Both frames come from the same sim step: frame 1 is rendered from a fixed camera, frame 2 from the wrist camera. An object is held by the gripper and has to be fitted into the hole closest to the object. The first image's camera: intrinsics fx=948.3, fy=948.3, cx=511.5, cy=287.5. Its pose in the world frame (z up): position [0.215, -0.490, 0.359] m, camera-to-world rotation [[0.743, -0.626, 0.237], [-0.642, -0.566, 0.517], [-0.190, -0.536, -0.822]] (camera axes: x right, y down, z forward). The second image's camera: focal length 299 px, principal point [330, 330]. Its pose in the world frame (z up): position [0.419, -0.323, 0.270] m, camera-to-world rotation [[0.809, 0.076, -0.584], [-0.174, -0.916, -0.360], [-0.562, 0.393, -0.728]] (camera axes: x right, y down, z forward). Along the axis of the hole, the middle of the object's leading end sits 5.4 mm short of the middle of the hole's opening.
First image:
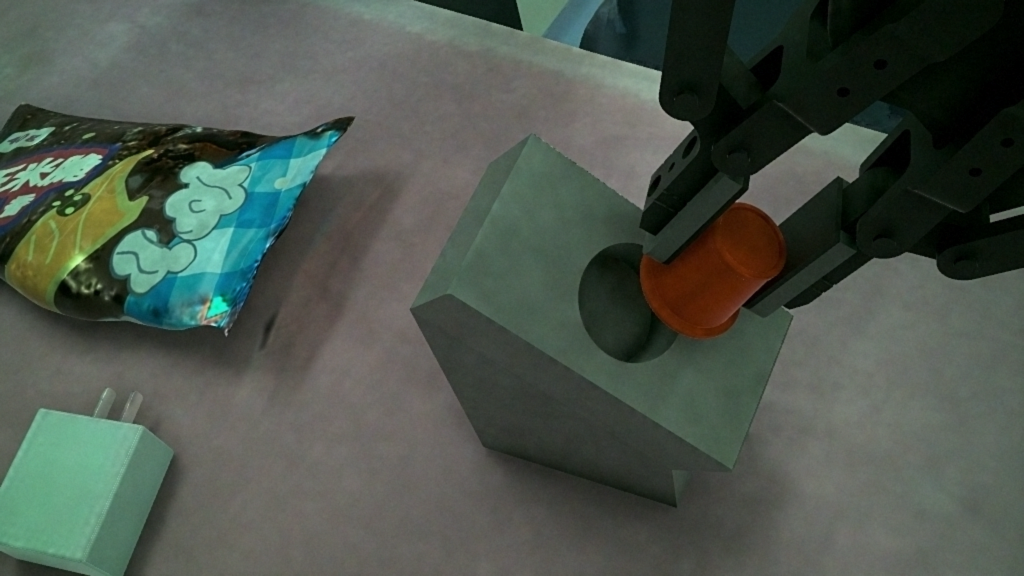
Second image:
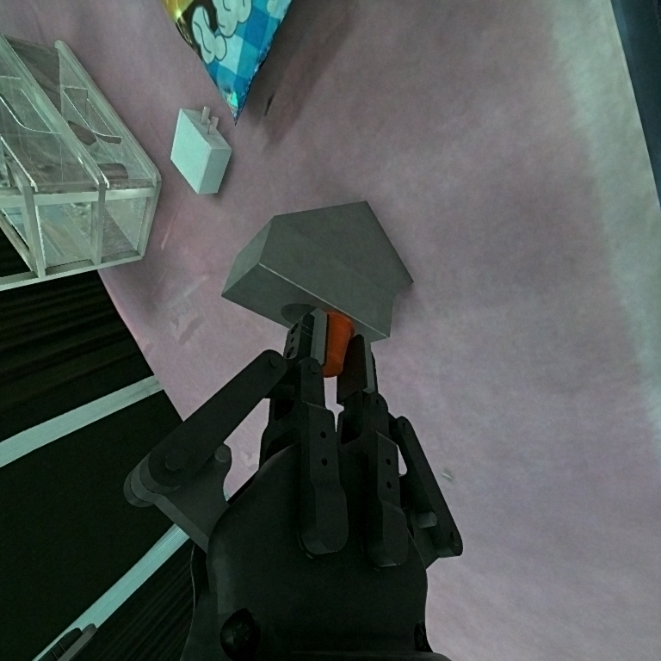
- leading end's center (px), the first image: [688, 286]
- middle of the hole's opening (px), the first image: [632, 302]
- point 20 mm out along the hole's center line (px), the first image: [673, 291]
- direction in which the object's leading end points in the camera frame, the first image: [-0.38, 0.41, 0.83]
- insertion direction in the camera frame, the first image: [-0.40, 0.15, 0.91]
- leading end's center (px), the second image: [329, 327]
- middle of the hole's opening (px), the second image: [306, 317]
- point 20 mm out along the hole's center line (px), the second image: [299, 346]
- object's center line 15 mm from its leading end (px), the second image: [326, 347]
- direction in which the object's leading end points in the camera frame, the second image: [0.11, -0.76, 0.64]
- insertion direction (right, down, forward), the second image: [0.17, -0.89, 0.42]
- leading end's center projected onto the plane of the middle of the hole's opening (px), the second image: [330, 320]
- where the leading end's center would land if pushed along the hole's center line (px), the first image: [677, 289]

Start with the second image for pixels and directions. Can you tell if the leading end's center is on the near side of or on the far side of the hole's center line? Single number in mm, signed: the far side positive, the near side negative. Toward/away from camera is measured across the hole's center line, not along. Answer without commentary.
-3.4

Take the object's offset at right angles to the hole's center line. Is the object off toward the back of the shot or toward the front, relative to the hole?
Toward the front

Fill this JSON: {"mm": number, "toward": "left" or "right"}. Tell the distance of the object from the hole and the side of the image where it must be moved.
{"mm": 14.9, "toward": "left"}

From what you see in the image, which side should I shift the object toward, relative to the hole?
The left

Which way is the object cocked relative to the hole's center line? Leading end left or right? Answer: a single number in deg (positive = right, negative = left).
-1

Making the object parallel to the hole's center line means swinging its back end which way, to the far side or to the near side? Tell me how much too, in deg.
15 degrees to the far side

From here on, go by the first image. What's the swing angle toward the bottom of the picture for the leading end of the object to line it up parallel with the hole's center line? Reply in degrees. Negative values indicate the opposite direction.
-15

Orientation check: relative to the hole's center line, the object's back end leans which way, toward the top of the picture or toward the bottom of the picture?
up
